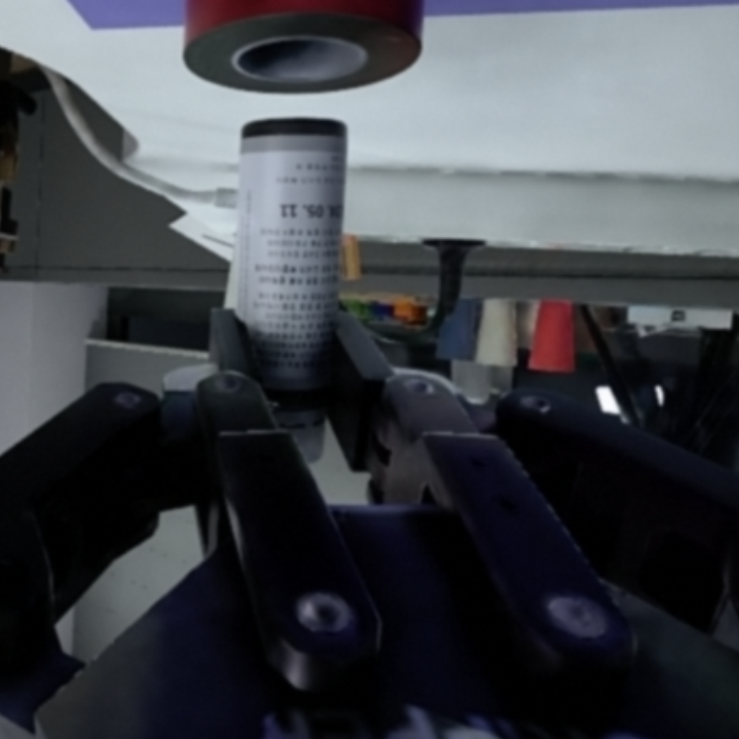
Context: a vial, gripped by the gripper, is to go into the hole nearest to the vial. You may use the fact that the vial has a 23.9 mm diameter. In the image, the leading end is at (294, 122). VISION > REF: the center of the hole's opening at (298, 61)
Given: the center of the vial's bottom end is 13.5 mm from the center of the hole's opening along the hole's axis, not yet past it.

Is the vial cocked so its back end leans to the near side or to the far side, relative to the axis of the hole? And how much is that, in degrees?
8 degrees to the far side

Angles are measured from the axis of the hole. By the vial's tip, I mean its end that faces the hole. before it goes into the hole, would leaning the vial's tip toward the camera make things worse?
yes

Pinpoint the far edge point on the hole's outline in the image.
(297, 80)

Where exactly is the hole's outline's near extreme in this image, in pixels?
(299, 39)

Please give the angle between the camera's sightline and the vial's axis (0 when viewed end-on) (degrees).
84

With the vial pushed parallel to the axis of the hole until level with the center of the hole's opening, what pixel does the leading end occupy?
(297, 61)
